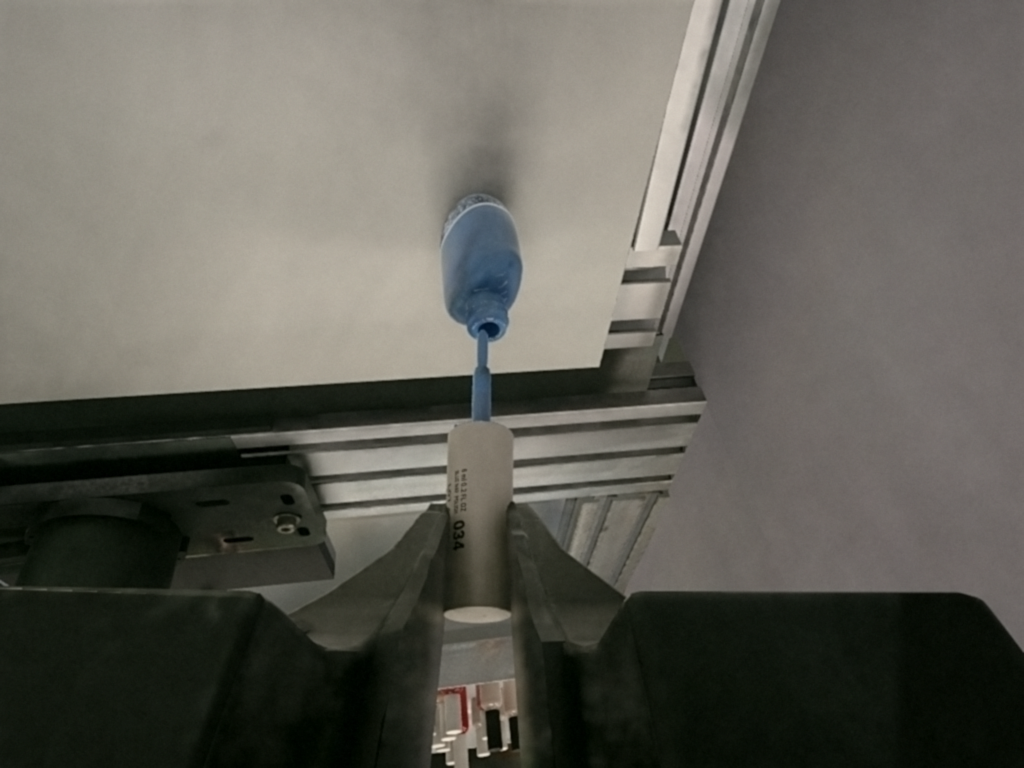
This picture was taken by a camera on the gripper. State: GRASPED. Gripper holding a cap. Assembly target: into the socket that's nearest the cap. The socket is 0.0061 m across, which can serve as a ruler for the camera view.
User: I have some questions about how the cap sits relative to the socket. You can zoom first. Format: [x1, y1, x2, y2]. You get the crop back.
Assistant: [440, 290, 560, 410]
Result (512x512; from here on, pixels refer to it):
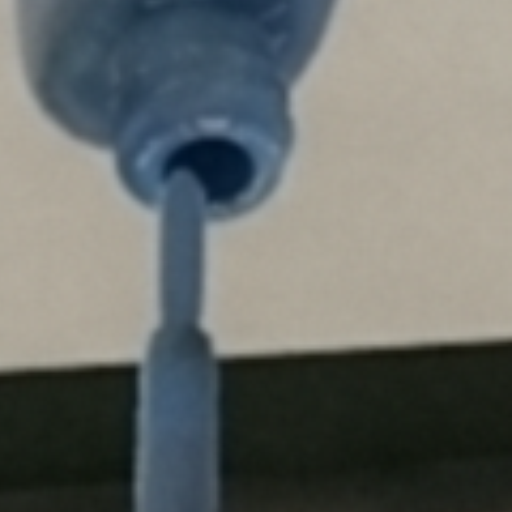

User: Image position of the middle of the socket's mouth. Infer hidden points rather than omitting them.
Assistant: (208, 172)

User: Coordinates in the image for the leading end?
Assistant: (183, 175)

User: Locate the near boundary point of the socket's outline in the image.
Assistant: (204, 139)

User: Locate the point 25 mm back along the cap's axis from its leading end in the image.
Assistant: (177, 495)

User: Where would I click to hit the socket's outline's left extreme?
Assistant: (162, 177)

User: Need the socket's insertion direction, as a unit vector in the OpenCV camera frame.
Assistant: [-0.12, -0.75, 0.65]

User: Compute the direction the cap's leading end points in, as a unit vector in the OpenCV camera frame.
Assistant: [-0.01, -0.83, 0.55]

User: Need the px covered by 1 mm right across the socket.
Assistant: 14.6

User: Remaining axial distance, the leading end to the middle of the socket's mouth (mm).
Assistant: 2.9 mm

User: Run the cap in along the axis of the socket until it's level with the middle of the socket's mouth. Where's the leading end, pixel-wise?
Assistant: (179, 145)

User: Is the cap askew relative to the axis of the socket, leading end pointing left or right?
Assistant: right

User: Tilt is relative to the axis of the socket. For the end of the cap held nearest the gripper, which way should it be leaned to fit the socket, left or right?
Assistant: right

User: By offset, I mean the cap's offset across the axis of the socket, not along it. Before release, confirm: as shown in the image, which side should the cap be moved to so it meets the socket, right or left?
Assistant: Right

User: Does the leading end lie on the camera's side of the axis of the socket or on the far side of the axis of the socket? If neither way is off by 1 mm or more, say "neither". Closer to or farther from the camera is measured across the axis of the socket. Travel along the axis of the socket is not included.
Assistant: camera's side

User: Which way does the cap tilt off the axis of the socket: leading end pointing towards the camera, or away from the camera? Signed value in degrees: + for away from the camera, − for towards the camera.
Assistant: -7

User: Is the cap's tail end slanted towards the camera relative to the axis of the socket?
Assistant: no
